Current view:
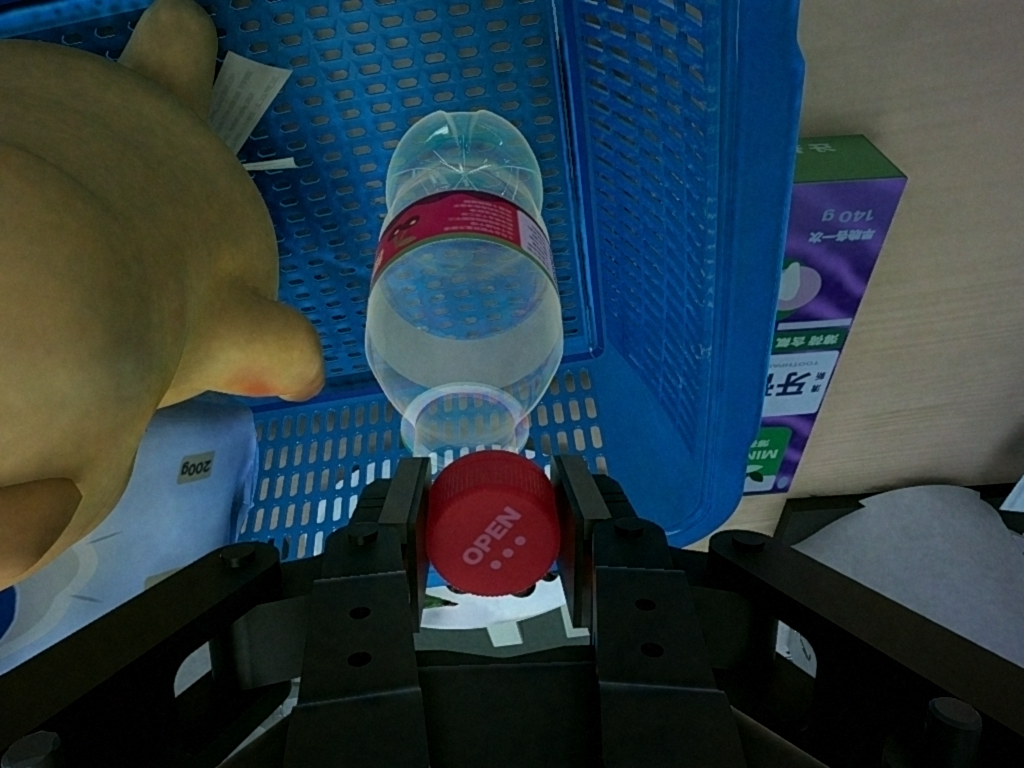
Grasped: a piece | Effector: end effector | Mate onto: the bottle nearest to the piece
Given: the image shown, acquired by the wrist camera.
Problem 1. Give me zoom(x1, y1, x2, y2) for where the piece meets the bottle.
zoom(350, 270, 690, 610)
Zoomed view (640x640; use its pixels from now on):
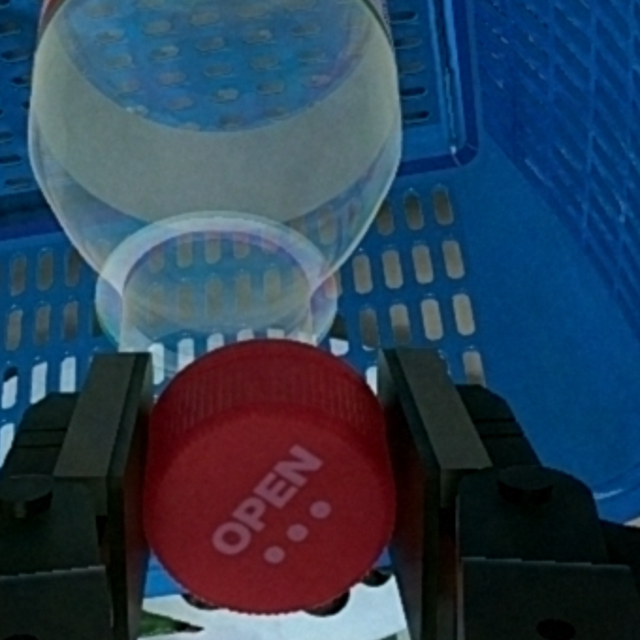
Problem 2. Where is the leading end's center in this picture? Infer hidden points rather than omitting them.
(267, 443)
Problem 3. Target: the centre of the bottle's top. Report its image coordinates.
(216, 306)
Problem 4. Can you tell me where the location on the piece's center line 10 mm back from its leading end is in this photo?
(269, 492)
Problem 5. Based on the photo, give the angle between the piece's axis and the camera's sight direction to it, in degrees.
33.0
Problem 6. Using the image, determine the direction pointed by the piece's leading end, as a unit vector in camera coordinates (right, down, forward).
[-0.05, -0.39, 0.92]
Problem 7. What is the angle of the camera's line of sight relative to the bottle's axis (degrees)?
46.8
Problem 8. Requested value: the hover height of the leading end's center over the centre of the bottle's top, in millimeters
23
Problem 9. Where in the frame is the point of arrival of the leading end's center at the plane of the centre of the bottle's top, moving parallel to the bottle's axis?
(262, 305)
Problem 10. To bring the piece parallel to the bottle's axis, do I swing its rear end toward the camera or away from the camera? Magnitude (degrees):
19.9° away
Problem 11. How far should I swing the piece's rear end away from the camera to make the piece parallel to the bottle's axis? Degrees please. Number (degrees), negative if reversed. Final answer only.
19.9
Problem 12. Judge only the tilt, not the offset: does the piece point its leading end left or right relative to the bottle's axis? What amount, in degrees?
0.3° right
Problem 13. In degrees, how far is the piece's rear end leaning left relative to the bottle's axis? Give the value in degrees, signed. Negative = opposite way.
0.3
